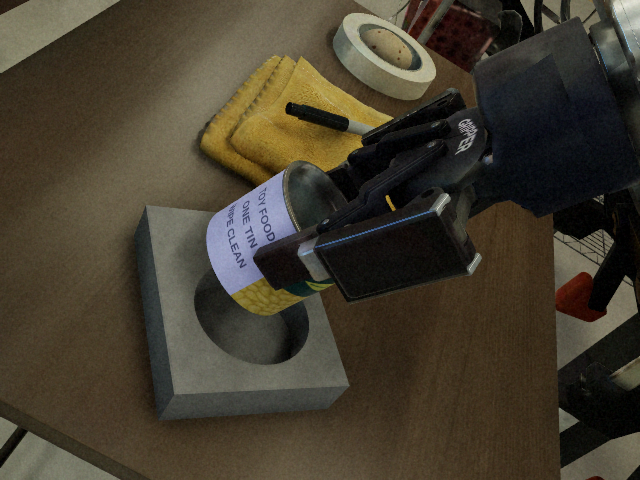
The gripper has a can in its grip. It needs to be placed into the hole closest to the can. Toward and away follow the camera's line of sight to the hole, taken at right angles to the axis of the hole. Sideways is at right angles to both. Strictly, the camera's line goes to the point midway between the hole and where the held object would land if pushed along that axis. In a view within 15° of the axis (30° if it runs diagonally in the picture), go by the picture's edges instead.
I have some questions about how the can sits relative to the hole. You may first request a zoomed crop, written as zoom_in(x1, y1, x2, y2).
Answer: zoom_in(60, 140, 320, 400)
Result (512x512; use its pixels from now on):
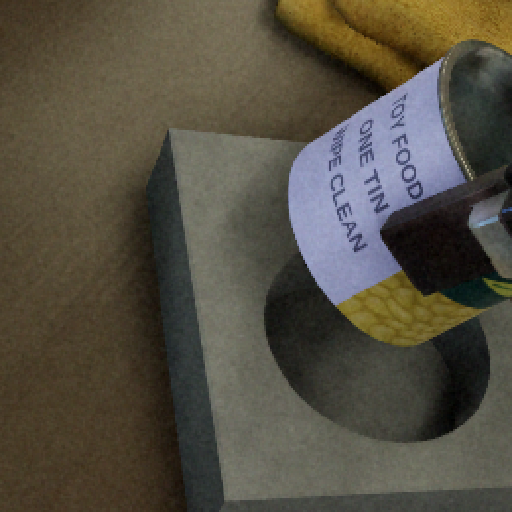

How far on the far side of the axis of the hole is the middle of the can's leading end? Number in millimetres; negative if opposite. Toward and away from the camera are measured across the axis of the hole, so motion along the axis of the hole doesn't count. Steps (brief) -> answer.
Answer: Leading end at [371, 240], hole at [381, 335]
Gap along the axis ≈ 15.4 mm
Pushed straight in, it lands at [352, 272]
Its miss has a component of 37.9 px to the far side
Scale that way ≈ 2.63 px/mm
Offset = 37.9 / 2.63 = 14.4 mm
Answer: +14.4

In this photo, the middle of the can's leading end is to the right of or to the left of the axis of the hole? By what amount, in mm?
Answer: Left, 16.6 mm

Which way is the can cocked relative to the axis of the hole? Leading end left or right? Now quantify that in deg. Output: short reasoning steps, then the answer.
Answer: Leading end at [371, 240]
30 mm back along its center line: [452, 194]
If it were straight, that would be at [413, 171]
The difference has a component of 44.8 px right
At about 3.76 px/mm, that's 44.8 / 3.76 = 11.9 mm
Its top leans asin(11.9 / 30) = 23° that way, so its leading end points left
Answer: Left, 23°

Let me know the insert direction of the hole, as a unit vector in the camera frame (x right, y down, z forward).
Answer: [-0.44, 0.63, 0.64]

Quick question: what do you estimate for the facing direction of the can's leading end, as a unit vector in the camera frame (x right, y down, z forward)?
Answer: [-0.77, 0.43, 0.47]

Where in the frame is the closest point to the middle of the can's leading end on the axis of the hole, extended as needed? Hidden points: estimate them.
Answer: [402, 304]
